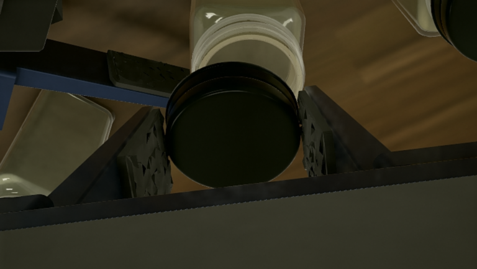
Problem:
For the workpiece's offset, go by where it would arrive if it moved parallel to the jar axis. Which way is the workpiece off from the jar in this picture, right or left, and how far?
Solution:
Left, 6.3 mm

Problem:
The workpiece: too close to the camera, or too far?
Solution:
Too far

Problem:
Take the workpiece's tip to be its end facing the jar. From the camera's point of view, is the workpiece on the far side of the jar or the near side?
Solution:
The far side

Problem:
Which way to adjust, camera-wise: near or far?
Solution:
Near.

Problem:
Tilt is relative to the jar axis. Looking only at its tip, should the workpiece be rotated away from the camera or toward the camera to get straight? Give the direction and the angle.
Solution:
Away from the camera, 6°

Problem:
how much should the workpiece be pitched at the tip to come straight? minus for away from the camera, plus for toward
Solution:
-6°

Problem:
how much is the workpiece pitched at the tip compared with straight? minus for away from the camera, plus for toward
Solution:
+6°
